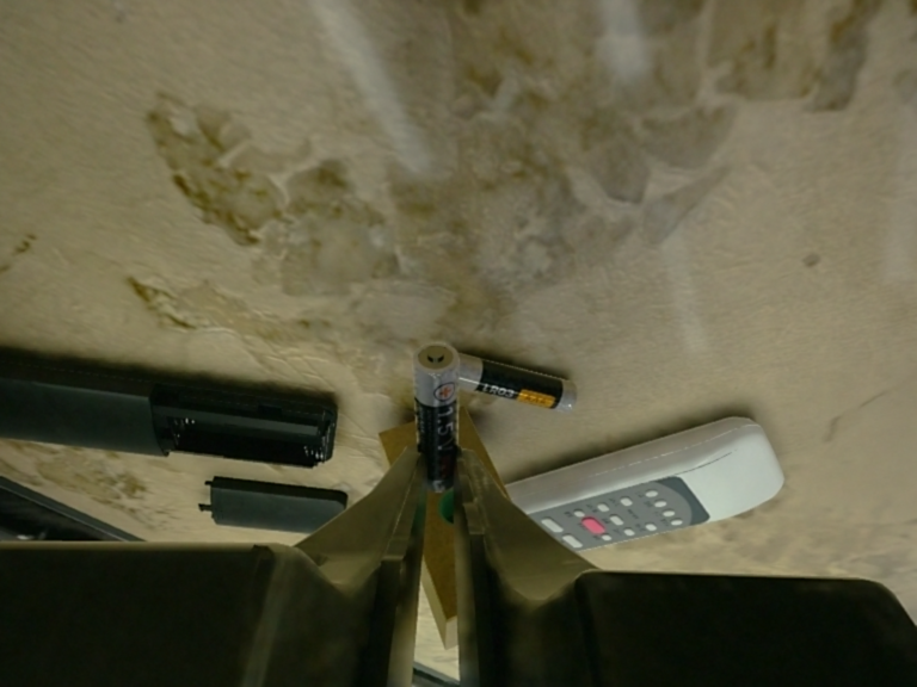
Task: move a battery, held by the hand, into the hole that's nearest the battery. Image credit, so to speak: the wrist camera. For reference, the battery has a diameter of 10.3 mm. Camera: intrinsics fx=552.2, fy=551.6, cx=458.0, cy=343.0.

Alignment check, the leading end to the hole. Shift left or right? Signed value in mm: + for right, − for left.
6.0
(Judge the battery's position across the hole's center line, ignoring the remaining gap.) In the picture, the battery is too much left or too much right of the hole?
Too much left
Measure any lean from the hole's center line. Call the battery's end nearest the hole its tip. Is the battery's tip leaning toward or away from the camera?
It's leaning toward the camera.
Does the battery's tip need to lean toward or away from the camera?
It needs to lean away from the camera.
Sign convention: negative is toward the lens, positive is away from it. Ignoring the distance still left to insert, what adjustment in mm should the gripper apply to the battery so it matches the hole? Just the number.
2.4
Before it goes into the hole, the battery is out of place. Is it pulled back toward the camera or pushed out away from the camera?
Pulled back
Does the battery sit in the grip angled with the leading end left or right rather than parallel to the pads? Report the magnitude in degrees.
Right, 1 degree
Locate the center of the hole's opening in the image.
(458,507)
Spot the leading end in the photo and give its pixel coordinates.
(438,476)
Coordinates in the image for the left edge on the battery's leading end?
(419,476)
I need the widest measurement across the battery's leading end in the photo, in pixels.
39 px
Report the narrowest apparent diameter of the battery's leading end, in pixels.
32 px
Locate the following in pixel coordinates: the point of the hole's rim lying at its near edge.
(458,524)
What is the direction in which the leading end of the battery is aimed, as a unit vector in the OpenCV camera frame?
[-0.01, 0.76, 0.65]
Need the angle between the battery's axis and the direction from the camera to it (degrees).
36 degrees
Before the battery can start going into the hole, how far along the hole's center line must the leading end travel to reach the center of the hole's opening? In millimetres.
23.0 mm
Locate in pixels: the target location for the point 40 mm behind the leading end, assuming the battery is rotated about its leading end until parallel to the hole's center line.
(438,385)
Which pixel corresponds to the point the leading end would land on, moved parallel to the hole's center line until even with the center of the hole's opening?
(438,514)
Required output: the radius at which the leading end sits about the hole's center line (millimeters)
6.5 mm
